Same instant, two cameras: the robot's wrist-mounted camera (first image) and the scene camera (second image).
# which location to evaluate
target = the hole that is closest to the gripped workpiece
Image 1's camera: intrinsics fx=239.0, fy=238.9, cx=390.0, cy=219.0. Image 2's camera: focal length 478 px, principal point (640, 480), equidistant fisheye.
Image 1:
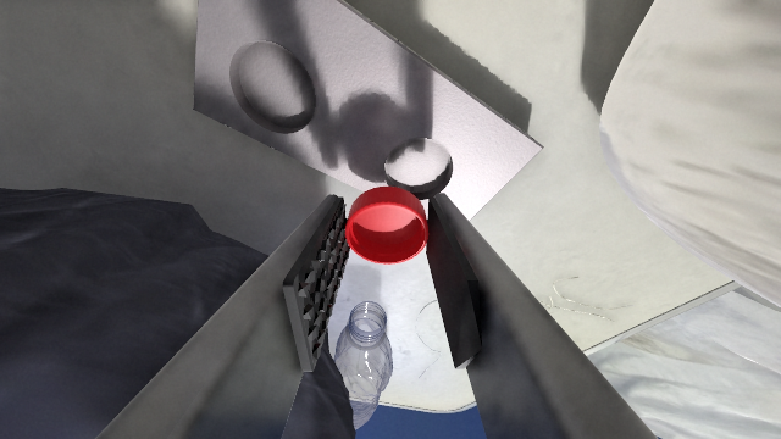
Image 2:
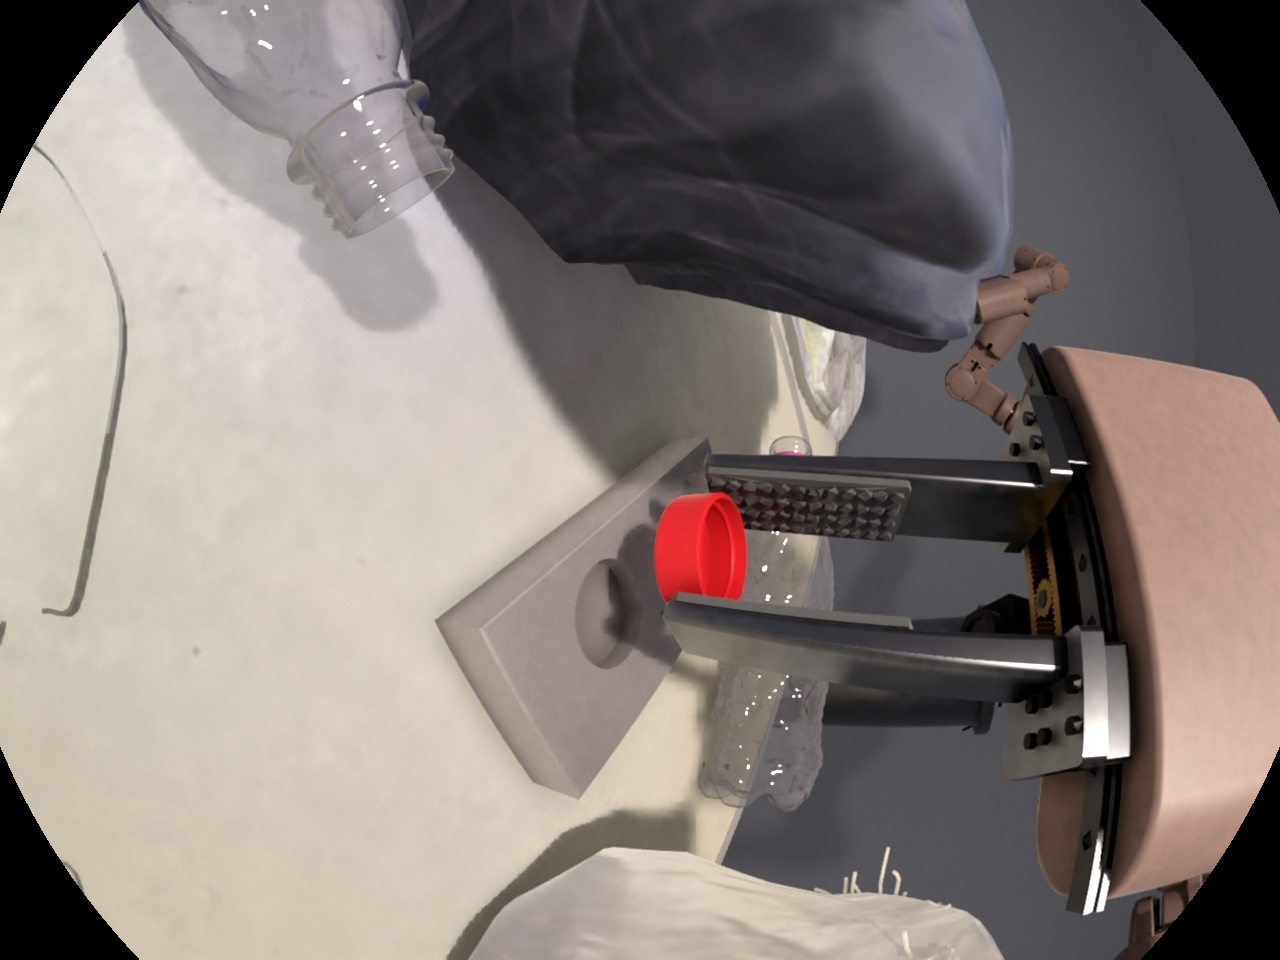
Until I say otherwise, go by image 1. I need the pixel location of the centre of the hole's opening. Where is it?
(418, 171)
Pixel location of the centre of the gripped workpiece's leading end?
(387, 217)
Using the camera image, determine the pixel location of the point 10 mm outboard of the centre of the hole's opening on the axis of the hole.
(419, 182)
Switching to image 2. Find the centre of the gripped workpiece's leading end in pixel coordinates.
(683, 556)
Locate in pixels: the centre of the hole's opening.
(611, 613)
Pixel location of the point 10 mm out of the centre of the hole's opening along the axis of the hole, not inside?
(641, 615)
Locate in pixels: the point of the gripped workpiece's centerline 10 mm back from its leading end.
(720, 555)
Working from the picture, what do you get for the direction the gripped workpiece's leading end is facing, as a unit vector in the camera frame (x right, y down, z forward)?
[-0.84, 0.09, 0.54]
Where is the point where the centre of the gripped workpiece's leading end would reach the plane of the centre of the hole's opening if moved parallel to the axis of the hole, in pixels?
(609, 557)
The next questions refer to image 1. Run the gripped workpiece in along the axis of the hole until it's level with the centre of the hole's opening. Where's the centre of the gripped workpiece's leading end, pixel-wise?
(389, 187)
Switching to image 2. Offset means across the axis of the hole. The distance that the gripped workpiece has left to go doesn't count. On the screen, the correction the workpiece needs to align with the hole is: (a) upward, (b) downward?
(b) downward
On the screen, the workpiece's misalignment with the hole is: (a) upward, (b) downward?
(a) upward
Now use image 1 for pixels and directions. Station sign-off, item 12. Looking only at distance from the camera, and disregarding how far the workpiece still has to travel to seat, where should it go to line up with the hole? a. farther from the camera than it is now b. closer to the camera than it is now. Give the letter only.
b
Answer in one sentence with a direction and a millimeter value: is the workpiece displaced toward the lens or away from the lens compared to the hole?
It is displaced 7.6 mm away from the lens.
